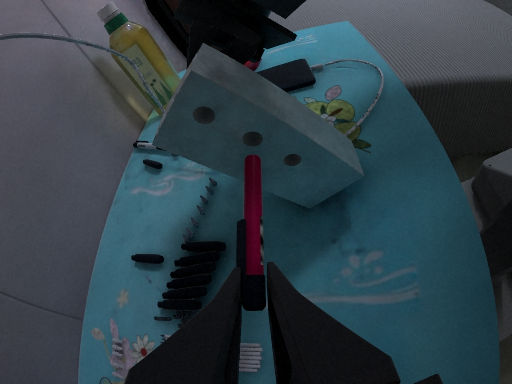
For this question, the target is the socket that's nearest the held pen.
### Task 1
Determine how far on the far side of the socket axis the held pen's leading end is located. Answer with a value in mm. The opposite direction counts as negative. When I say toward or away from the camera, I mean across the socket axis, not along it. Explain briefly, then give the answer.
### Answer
Leading end at (252,159), socket at (252,139)
Gap along the axis ≈ 13.0 mm
Pushed straight in, it lands at (252,143)
Its miss has a component of 4.5 px farther from the camera
Scale that way ≈ 1.15 px/mm
Offset = 4.5 / 1.15 = 3.9 mm
So: 3.9
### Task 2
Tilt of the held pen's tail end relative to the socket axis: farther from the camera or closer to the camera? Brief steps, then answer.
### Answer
If it were straight, the held pen would be seen about 48° from end-on
It's seen about 55° from end-on
Its tail end leans 55 - 48 = 7° farther from the camera, so its leading end points closer to the camera
So: farther
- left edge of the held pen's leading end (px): (244,159)
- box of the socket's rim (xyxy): [242, 131, 262, 146]
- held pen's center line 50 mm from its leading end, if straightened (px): (253,238)
